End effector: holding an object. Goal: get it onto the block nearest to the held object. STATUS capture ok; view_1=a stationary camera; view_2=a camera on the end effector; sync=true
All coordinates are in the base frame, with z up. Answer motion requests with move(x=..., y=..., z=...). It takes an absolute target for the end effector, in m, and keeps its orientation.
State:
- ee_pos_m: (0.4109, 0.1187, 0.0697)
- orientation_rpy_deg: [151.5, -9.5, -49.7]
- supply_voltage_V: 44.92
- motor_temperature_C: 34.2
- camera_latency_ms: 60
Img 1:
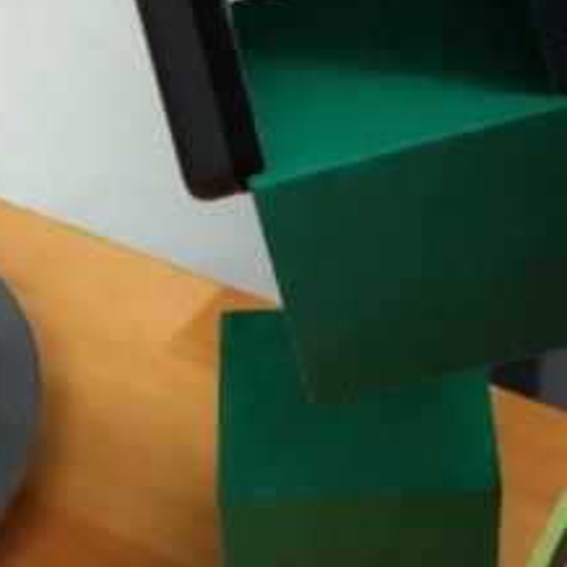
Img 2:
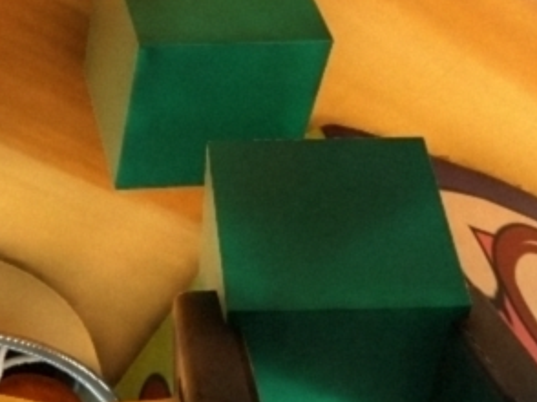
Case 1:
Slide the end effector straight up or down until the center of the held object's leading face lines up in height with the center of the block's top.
move(x=0.4109, y=0.1187, z=0.0514)
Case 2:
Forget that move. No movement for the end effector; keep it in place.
move(x=0.4109, y=0.1187, z=0.0697)
